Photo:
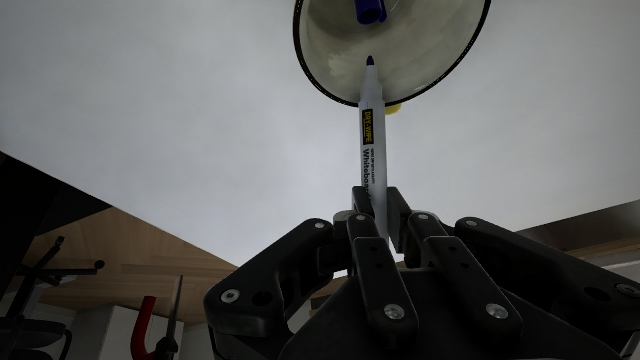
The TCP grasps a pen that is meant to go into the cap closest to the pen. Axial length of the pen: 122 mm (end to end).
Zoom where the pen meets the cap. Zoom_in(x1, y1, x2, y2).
zoom_in(290, 0, 440, 150)
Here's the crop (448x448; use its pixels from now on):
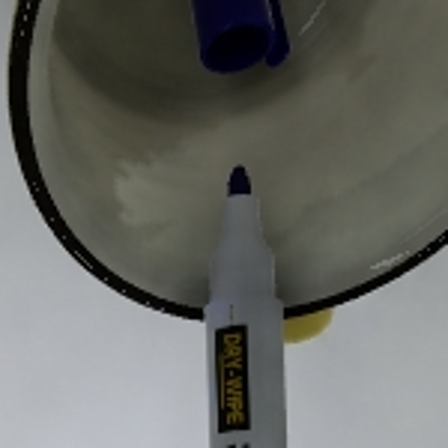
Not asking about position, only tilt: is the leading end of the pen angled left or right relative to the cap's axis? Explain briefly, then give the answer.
Leading end at [238, 165]
50 mm back along its center line: [247, 415]
If it were straight, that would be at [284, 407]
The difference has a component of 39.1 px left
At about 5.32 px/mm, that's 39.1 / 5.32 = 7.3 mm
Its rear end leans asin(7.3 / 50) = 8° that way, so its leading end points right
Answer: right
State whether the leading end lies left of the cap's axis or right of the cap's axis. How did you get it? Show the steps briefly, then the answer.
Leading end at [238, 165], cap at [237, 48]
Gap along the axis ≈ 26.9 mm
Pushed straight in, it lands at [215, 43]
Its miss has a component of 21.5 px left
Scale that way ≈ 5.11 px/mm
Offset = 21.5 / 5.11 = 4.2 mm
Answer: left
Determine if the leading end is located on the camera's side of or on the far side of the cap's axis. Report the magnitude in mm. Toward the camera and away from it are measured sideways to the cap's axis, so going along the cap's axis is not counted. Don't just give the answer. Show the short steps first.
Leading end at [238, 165], cap at [237, 48]
Gap along the axis ≈ 26.9 mm
Pushed straight in, it lands at [215, 43]
Its miss has a component of 12.1 px towards the camera
Scale that way ≈ 3.15 px/mm
Offset = 12.1 / 3.15 = 3.8 mm
Answer: 3.8 mm to the camera's side
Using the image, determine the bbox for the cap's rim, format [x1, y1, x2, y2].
[205, 25, 269, 70]
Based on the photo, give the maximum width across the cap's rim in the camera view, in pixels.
68
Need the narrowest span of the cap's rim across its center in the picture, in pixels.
40
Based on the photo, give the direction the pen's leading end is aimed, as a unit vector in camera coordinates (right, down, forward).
[-0.02, -1.00, 0.06]
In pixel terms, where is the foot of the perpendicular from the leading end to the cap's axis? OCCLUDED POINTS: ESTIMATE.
[261, 169]
